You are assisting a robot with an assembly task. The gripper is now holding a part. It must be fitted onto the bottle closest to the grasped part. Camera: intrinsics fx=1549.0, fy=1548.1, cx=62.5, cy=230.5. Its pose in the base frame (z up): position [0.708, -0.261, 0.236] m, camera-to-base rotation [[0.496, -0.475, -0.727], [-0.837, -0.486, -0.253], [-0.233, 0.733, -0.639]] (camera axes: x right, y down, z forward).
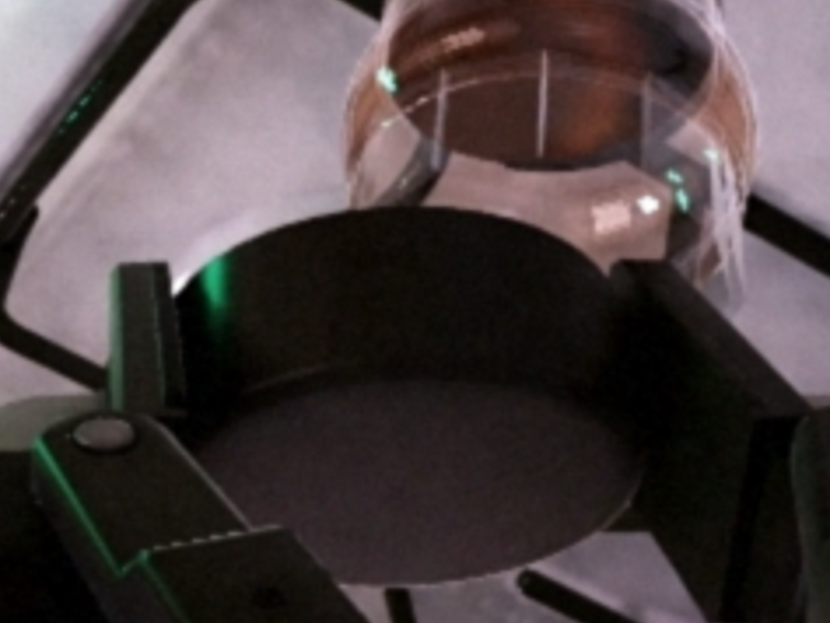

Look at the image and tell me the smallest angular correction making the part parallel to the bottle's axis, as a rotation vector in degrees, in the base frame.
[-12, -2, 0]
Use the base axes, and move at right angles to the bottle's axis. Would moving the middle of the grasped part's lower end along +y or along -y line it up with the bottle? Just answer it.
-y
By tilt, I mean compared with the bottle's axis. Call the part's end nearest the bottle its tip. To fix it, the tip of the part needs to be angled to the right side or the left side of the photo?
It needs to be angled to the right side.
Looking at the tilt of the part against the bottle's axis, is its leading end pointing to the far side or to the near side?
Near side
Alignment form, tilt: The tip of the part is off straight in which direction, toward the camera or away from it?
The tip is off straight by 6° toward the camera.
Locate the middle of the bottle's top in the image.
(533, 288)
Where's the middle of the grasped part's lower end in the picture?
(383, 340)
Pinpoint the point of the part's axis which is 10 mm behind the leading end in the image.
(391, 419)
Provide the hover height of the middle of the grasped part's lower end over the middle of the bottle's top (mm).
10.6 mm
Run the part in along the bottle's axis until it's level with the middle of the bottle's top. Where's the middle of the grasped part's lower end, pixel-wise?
(393, 269)
